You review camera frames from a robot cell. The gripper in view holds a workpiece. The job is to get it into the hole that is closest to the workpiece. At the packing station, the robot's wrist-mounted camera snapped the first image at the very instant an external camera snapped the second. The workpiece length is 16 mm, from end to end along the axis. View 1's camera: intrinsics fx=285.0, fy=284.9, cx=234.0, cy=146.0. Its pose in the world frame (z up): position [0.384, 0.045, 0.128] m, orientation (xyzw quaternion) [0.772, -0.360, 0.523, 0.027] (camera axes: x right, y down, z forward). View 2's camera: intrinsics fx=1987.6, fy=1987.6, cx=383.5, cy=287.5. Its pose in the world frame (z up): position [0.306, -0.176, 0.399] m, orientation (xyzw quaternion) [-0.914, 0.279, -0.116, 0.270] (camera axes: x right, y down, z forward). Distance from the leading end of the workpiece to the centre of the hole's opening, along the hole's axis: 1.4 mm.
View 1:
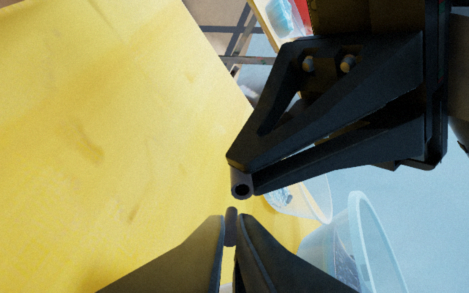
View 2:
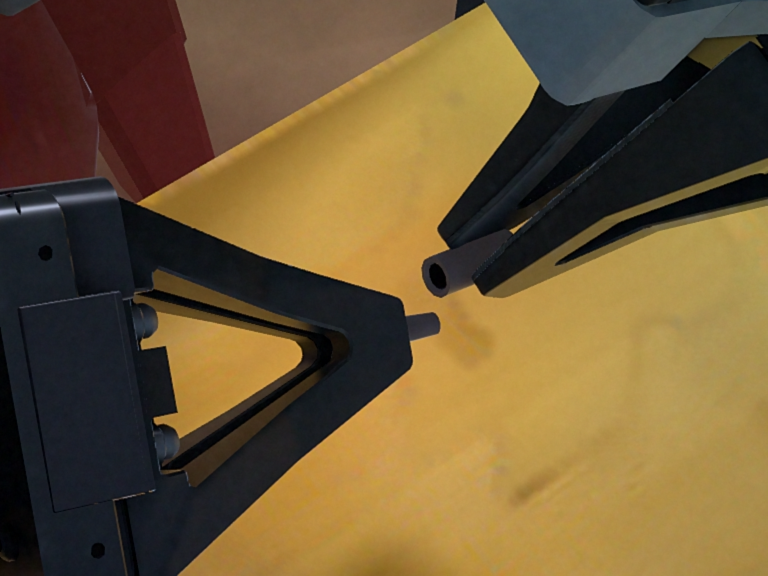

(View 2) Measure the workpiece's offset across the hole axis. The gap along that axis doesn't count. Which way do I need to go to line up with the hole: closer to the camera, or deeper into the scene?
Closer to the camera.
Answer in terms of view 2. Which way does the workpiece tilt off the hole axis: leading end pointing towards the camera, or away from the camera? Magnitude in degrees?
towards, 4°
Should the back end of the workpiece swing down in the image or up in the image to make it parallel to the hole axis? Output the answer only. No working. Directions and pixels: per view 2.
down
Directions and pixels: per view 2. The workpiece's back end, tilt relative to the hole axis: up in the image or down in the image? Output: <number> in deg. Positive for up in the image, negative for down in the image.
9
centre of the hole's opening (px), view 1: (242, 191)
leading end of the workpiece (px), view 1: (231, 211)
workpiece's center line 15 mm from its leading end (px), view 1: (229, 237)
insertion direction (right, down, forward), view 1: [-0.02, -0.48, 0.88]
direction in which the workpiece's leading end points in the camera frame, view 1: [0.05, -0.35, 0.94]
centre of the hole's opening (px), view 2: (436, 277)
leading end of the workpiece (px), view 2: (434, 323)
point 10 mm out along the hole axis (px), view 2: (396, 292)
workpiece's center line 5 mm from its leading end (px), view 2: (413, 327)
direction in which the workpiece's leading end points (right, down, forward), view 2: [0.85, -0.16, 0.50]
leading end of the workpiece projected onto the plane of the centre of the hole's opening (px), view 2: (439, 321)
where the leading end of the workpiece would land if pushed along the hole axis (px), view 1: (231, 209)
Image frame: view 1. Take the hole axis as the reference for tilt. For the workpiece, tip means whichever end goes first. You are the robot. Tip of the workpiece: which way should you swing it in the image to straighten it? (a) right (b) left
b
